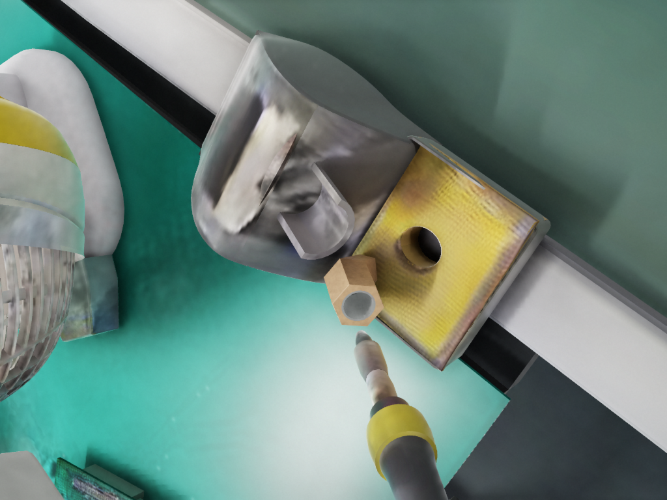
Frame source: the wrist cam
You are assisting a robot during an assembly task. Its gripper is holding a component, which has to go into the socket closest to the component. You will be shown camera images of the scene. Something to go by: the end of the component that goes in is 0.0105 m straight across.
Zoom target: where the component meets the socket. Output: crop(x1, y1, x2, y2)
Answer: crop(290, 270, 410, 390)
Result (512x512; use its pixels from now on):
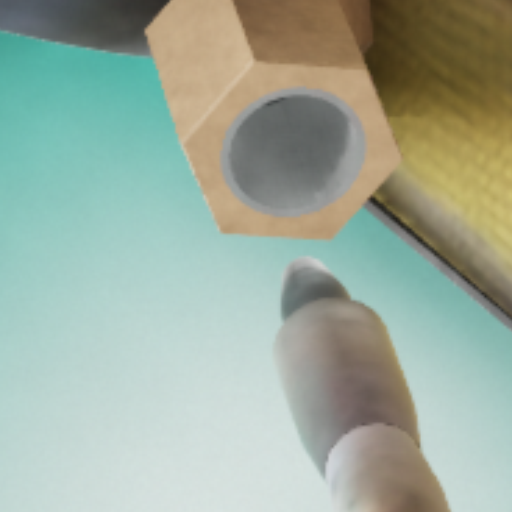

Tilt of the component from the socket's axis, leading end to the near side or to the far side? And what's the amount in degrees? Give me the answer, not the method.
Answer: 5° to the far side

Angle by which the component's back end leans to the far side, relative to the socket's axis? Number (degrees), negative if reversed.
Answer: -5

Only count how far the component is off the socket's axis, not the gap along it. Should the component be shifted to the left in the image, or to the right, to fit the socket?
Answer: It should be shifted to the right.

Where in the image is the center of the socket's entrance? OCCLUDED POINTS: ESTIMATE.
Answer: [293, 152]

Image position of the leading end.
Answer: [301, 268]

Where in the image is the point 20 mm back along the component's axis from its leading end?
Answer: [338, 370]

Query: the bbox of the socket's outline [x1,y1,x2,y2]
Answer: [228, 94, 357, 209]

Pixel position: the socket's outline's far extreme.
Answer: [312, 204]

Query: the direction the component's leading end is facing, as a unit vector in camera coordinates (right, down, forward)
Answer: [-0.13, -0.35, 0.93]

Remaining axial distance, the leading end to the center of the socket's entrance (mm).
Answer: 19.7 mm

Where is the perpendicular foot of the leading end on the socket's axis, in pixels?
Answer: [332, 257]

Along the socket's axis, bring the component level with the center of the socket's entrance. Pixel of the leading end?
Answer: [263, 163]
